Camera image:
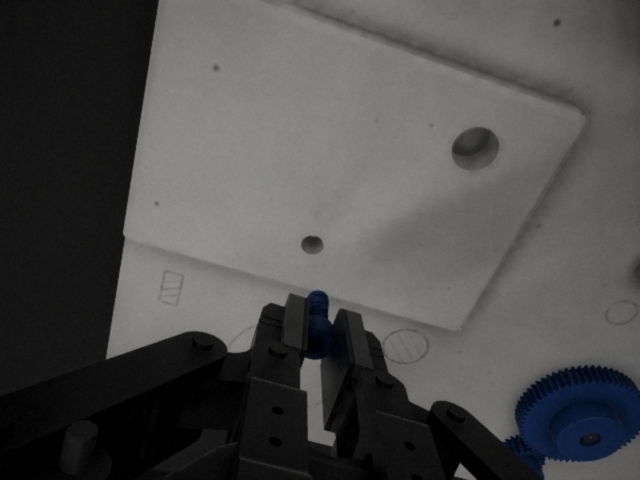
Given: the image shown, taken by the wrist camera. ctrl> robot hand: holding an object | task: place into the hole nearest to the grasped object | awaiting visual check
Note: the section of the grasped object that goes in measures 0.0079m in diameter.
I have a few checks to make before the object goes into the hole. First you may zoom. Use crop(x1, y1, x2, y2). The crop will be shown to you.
crop(230, 230, 400, 400)
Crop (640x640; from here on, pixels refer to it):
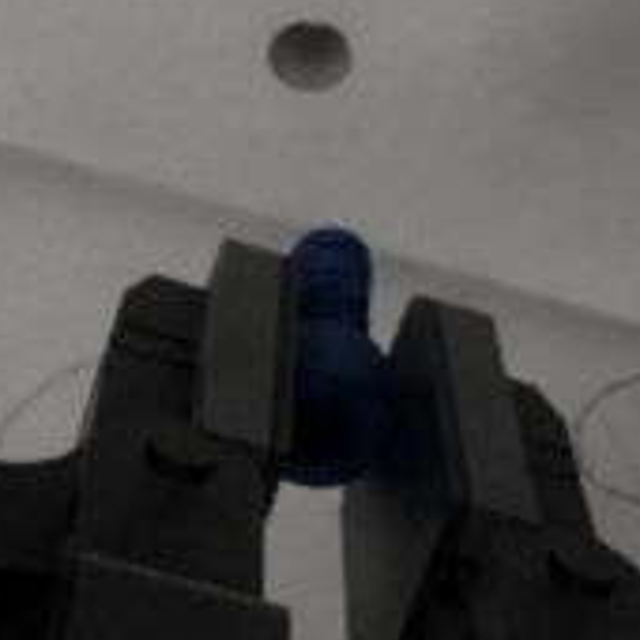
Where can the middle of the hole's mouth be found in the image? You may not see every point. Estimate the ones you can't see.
[310, 57]
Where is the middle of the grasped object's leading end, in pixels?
[331, 262]
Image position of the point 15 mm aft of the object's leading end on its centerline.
[324, 347]
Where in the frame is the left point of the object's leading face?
[289, 259]
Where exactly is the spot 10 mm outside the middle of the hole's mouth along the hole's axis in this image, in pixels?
[305, 109]
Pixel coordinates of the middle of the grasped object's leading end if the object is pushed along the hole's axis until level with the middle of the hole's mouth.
[342, 86]
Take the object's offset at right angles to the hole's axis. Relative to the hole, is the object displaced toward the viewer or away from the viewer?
Away from the viewer
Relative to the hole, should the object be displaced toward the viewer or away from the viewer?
Toward the viewer
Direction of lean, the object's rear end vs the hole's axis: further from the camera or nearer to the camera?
Nearer
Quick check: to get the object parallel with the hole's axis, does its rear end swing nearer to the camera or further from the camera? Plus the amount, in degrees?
8° further
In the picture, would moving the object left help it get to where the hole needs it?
Yes
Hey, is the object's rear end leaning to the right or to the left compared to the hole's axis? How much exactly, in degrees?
1° left
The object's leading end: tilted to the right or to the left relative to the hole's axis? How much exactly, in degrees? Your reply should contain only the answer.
1° right
